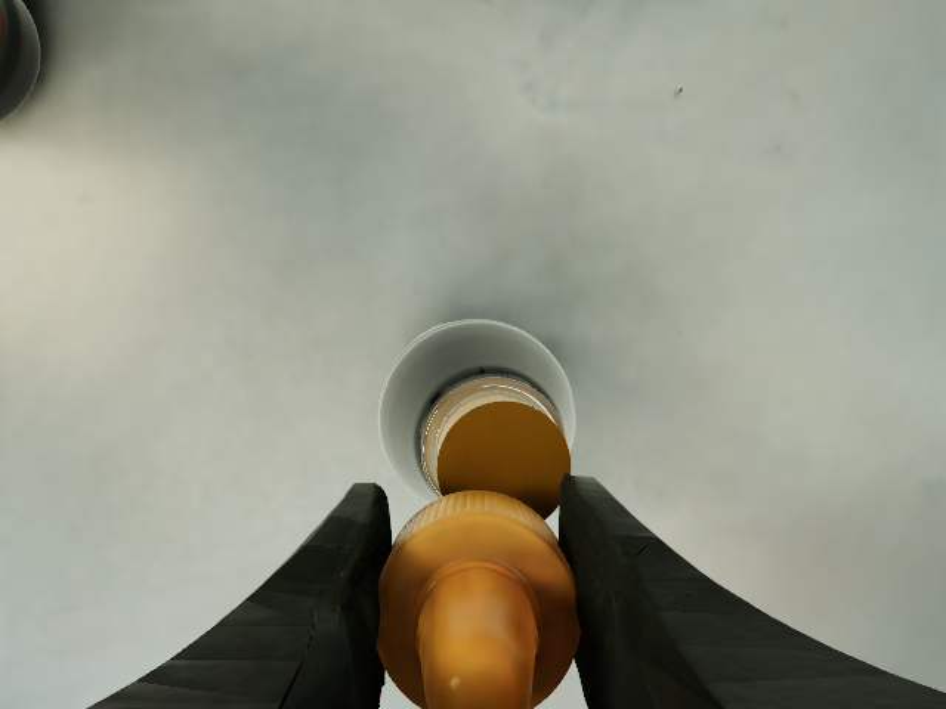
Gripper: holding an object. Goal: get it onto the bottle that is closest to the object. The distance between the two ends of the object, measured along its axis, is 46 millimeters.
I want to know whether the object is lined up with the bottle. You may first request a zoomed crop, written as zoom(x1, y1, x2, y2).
zoom(140, 169, 680, 709)
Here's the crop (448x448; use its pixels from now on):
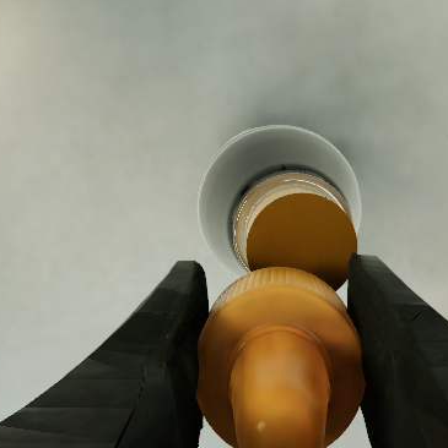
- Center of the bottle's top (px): [302, 248]
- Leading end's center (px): [278, 343]
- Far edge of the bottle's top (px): [319, 301]
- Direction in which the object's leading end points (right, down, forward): [0.00, 0.05, 1.00]
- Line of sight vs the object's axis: 15.1°
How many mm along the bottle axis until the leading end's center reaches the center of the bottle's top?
Unclear when looking along the axis: roughly 11 to 25 mm. A side view would settle it.
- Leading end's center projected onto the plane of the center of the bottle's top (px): [274, 321]
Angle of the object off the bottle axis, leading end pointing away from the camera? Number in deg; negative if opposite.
6.4
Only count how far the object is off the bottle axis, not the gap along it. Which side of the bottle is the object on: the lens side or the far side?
the far side
